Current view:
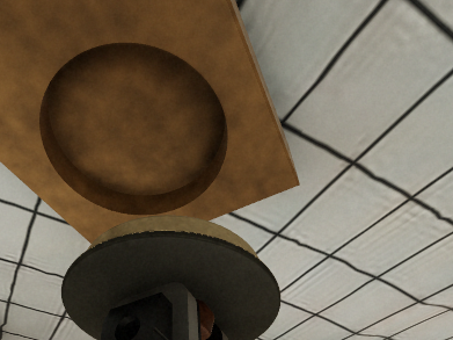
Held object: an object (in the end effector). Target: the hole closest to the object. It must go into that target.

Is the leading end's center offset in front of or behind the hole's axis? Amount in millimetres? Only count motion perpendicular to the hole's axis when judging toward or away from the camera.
behind, 14.9 mm

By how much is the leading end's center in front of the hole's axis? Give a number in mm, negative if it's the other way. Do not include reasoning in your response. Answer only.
-14.9

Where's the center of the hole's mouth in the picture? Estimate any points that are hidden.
(134, 146)

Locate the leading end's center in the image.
(171, 280)

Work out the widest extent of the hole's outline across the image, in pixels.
191 px

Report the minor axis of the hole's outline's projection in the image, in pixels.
168 px

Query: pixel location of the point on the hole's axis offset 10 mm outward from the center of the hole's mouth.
(131, 164)

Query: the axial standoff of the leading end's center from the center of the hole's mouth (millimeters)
43.1 mm

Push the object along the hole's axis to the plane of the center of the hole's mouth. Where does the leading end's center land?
(174, 186)
